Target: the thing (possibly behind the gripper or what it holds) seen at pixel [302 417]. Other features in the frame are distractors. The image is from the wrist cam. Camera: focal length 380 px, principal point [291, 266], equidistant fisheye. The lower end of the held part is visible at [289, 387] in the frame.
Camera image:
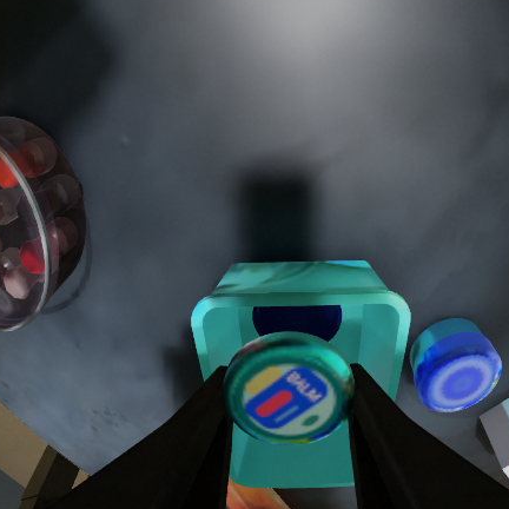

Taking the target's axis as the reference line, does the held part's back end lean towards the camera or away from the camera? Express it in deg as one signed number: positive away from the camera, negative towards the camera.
-9

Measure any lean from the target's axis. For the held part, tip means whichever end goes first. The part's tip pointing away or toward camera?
away

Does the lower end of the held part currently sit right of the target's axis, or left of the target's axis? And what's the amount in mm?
4.2 mm left

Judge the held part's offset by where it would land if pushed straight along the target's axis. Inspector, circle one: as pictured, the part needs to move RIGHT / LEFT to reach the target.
Right

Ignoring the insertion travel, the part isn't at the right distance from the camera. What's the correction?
Move it farther from the camera.

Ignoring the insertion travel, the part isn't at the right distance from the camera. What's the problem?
It's too close to the camera.
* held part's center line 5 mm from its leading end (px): [289, 398]
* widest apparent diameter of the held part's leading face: 128 px
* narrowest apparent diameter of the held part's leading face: 102 px
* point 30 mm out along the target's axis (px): [304, 486]
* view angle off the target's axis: 50°
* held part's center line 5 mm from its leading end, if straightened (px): [288, 400]
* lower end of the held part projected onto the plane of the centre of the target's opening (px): [289, 348]
